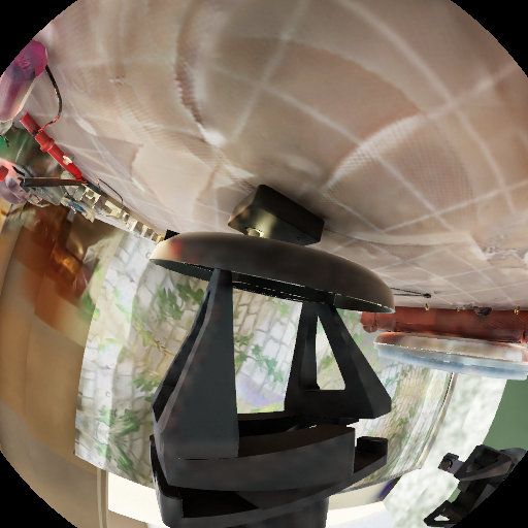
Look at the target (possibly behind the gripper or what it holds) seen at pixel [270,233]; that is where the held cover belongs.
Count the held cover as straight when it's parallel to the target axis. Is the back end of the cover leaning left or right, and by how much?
Right, 5.7°
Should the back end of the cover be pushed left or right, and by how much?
Left, 5.7°
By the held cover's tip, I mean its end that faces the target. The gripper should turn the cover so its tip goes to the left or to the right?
So the tip goes to the right.
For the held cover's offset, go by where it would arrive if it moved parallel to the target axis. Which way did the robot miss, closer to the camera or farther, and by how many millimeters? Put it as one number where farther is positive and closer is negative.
-8 mm
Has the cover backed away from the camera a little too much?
No
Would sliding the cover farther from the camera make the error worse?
No
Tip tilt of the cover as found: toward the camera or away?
As found, the tip is tilted 4.3° toward the camera.
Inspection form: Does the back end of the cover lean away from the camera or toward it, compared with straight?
The back end leans 4.3° away from the camera.
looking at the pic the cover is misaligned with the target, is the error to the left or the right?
to the right
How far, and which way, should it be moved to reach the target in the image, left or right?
7 mm left
